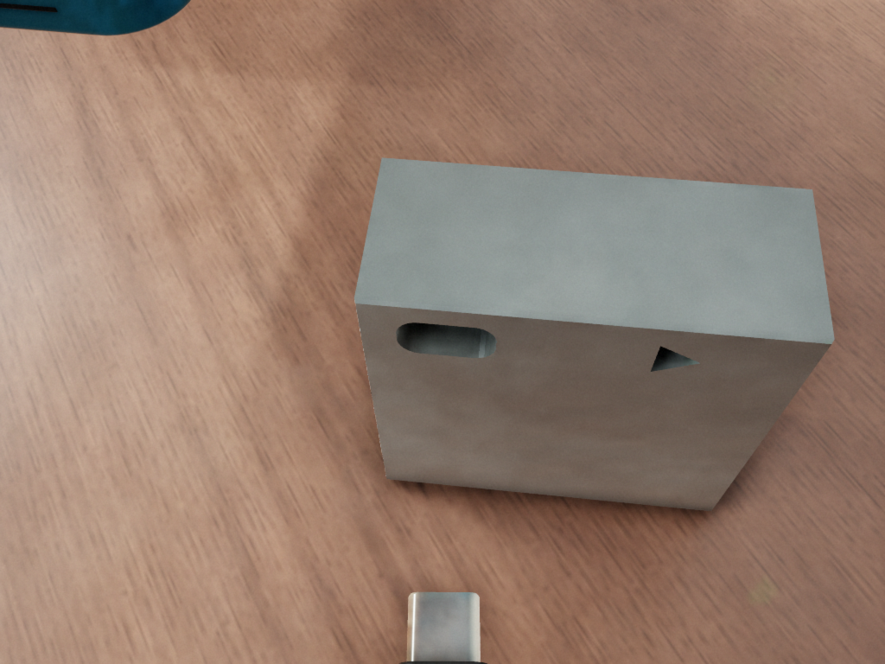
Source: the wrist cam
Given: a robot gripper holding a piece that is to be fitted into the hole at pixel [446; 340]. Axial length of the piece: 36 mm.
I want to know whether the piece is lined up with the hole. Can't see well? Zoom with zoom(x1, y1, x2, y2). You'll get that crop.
zoom(280, 144, 800, 664)
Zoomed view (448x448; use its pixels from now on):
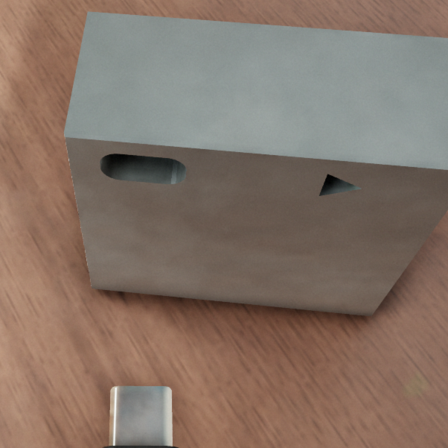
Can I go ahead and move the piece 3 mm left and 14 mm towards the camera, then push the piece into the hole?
No. Swing the piece's tail end 6° left, pivoting on its leading end. Then make that move, and slide it straight in.
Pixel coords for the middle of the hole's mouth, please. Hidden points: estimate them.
[143, 169]
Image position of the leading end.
[141, 388]
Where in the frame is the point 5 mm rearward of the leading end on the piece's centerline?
[140, 426]
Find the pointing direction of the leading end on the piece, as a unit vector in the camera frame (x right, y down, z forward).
[0.01, -0.85, 0.53]
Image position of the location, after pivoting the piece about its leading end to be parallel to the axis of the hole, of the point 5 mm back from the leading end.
[137, 426]
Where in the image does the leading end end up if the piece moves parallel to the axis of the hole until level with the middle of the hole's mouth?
[159, 218]
